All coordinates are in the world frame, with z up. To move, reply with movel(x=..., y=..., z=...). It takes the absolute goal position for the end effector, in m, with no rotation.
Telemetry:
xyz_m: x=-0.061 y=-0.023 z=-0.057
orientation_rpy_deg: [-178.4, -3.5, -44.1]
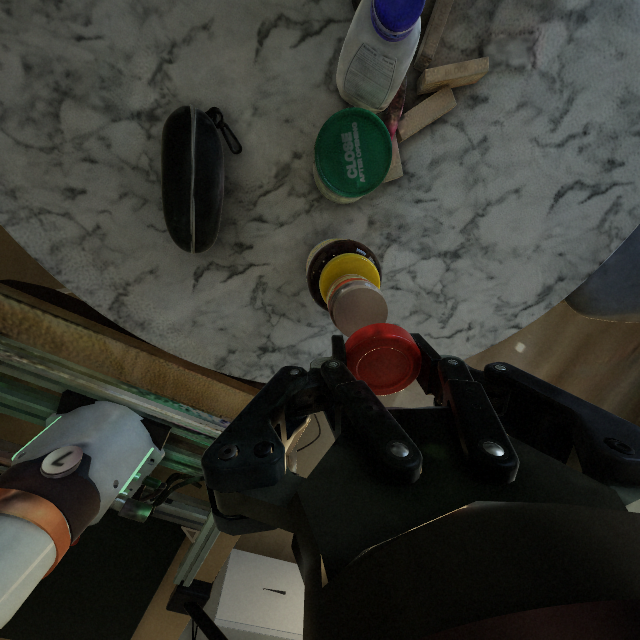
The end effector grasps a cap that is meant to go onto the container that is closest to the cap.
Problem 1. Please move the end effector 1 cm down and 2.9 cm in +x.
movel(x=-0.032, y=-0.023, z=-0.067)
